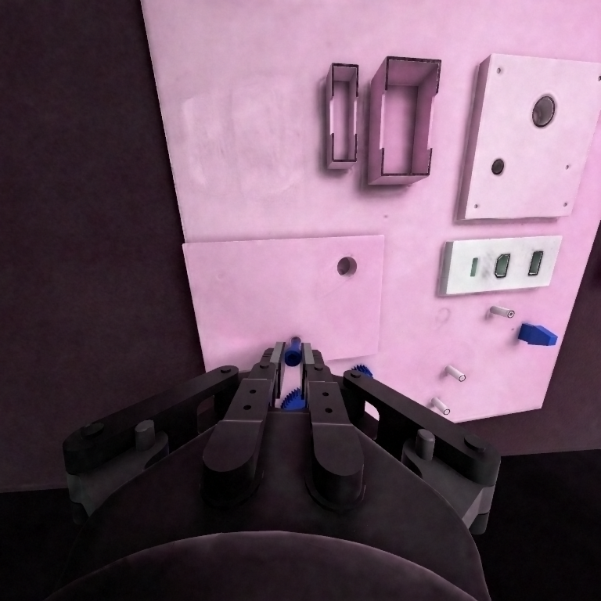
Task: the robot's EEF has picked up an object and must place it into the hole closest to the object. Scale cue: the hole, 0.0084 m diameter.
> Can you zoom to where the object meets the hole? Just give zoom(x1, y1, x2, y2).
zoom(260, 310, 360, 410)
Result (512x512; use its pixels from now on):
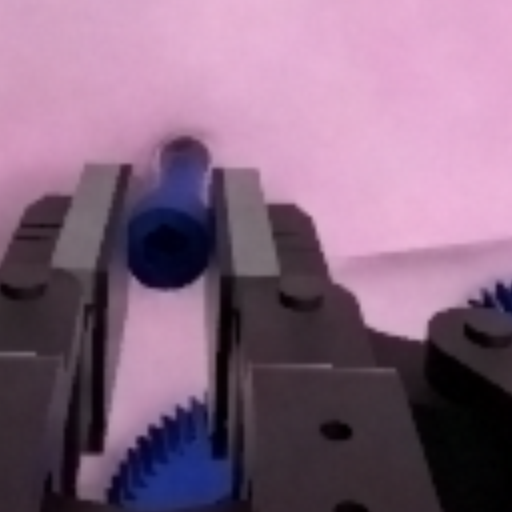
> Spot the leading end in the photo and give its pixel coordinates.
(183, 177)
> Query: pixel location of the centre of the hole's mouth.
(184, 161)
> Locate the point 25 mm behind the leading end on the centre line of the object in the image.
(167, 244)
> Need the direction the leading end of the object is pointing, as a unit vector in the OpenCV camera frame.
[0.07, -0.16, 0.98]
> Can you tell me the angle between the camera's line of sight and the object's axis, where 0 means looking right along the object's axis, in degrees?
21.9°
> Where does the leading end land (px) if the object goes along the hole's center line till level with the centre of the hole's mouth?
(181, 171)
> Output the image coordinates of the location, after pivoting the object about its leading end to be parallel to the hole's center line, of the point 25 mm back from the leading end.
(204, 260)
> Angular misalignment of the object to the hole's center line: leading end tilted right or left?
right
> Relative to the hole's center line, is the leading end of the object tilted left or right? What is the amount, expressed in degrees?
right, 10.3°
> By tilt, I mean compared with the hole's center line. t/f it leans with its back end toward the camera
true
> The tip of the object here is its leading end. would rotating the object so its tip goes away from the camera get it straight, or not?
no
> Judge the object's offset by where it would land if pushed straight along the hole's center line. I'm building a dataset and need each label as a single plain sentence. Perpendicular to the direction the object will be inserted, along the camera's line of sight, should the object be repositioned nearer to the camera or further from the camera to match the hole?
It should be repositioned nearer to the camera.
